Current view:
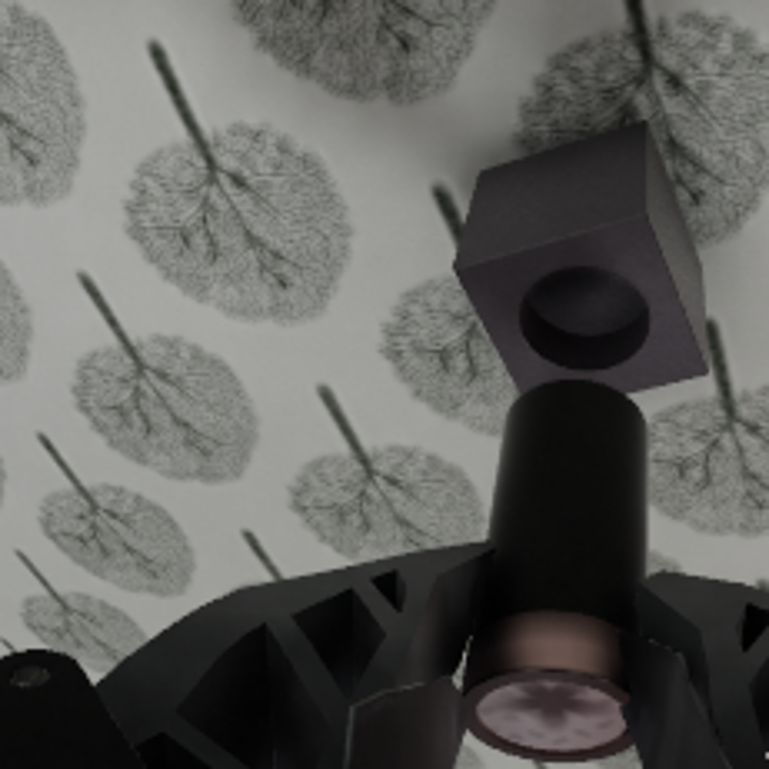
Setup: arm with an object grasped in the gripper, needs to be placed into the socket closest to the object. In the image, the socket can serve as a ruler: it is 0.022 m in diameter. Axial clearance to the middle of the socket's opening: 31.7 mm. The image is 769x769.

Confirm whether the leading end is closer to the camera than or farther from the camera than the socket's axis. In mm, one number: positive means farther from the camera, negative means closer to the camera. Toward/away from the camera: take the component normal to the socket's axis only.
-5
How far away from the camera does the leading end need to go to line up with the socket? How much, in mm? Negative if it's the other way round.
5
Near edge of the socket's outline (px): [589, 266]
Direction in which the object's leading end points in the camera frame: [0.06, -0.63, 0.78]
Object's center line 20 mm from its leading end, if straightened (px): [565, 542]
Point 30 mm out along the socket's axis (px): [572, 447]
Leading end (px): [575, 433]
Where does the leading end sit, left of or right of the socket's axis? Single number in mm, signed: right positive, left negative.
0
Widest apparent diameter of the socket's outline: 132 px
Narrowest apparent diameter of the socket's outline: 104 px
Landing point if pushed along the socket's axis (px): [587, 299]
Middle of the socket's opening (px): [584, 320]
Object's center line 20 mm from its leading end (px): [567, 543]
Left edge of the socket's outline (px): [519, 315]
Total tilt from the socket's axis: 1°
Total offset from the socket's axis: 5 mm
